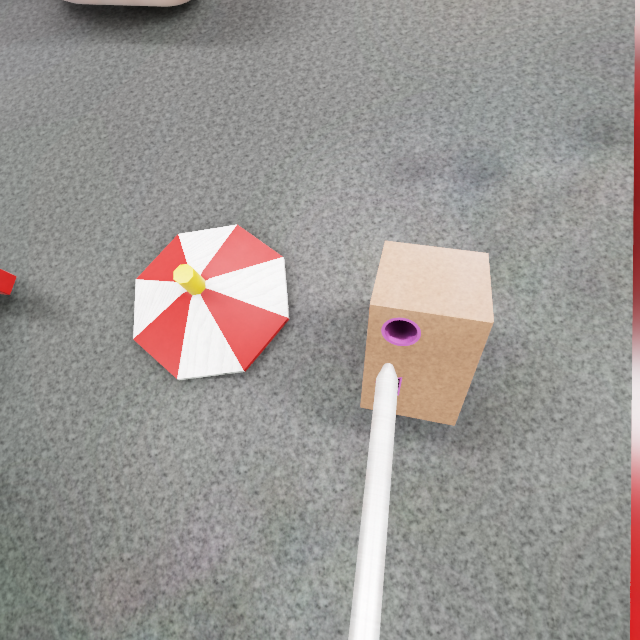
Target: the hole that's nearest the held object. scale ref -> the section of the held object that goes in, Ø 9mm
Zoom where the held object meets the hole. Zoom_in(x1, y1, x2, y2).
zoom_in(310, 270, 470, 430)
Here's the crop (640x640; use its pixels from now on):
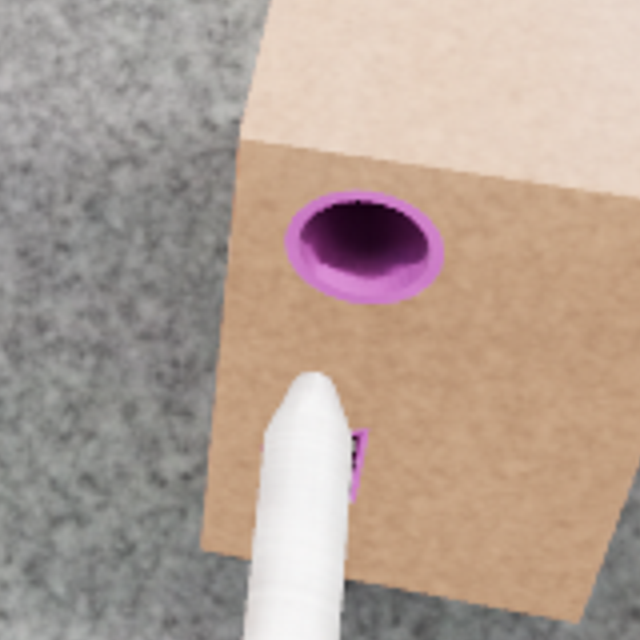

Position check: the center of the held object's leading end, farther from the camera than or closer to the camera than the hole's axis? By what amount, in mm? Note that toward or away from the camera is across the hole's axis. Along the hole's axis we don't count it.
Farther, 8 mm

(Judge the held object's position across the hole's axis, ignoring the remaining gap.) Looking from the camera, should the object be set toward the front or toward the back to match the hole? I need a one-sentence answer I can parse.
It should be set toward the front.

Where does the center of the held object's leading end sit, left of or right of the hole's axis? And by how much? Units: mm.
Left, 3 mm

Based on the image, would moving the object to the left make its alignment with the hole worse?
Yes

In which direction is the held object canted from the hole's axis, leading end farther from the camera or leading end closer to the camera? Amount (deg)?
Closer, 11.2°

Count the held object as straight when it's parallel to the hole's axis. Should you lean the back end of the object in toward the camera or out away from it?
toward

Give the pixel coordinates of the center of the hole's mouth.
[363, 249]

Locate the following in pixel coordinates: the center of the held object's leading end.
[314, 380]

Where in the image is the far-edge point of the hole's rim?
[356, 294]

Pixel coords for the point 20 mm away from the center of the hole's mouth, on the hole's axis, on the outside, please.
[343, 386]

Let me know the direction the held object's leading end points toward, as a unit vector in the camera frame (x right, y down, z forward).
[0.17, -0.80, 0.57]

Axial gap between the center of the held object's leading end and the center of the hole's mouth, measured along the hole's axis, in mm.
13 mm

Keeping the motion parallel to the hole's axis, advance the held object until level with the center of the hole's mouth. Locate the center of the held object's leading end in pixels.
[328, 294]

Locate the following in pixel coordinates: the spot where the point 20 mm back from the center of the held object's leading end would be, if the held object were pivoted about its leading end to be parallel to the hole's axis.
[289, 532]

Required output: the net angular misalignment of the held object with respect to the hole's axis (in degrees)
11.7°
